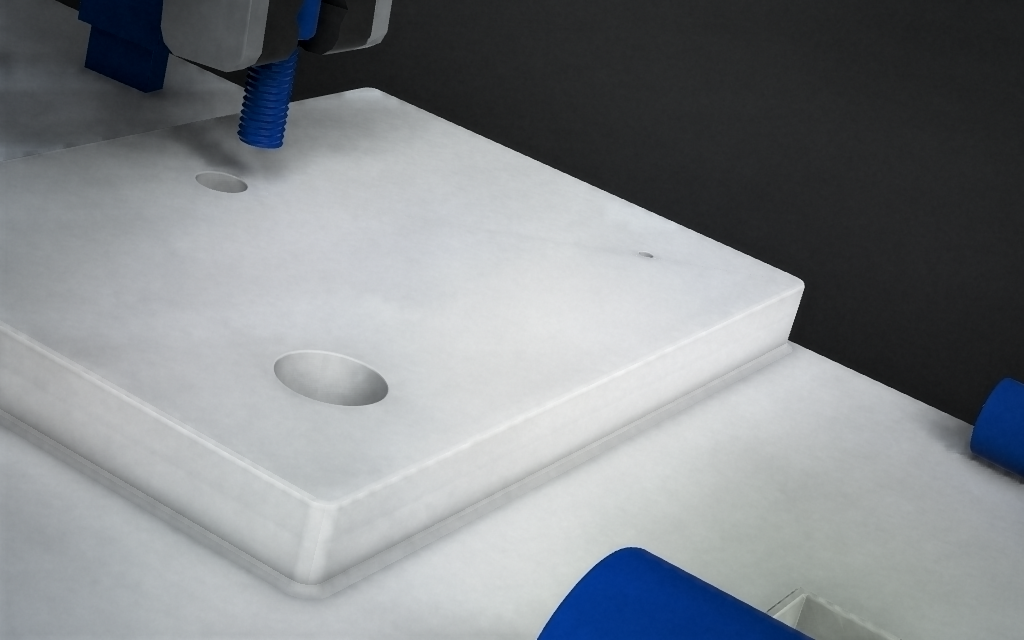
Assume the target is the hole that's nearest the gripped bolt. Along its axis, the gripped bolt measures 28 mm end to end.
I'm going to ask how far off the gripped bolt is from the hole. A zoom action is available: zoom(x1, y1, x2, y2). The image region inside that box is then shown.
zoom(150, 0, 380, 230)
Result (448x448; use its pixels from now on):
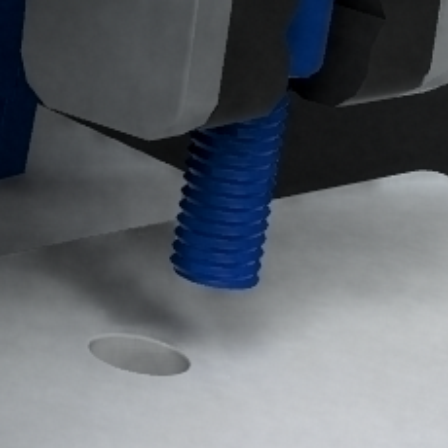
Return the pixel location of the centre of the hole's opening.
(139, 353)
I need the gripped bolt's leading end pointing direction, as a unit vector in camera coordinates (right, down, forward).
[-0.20, 0.91, 0.36]
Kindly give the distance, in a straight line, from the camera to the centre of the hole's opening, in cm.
37.1 cm
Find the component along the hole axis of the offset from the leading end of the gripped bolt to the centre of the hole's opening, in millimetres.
8.4
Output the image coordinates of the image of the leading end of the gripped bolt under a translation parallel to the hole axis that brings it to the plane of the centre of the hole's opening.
(195, 359)
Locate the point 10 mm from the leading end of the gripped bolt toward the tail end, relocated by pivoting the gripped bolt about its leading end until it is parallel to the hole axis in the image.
(235, 168)
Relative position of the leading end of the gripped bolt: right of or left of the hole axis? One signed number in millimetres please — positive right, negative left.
5.0
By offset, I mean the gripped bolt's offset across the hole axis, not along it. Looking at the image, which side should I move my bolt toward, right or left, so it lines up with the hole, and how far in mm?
Left, 5.0 mm
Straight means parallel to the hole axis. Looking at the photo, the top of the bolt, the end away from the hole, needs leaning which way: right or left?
right
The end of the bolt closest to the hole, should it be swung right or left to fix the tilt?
It should be swung left.
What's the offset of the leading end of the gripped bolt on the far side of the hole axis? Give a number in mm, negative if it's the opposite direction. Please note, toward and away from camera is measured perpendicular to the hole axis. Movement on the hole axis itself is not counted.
1.5
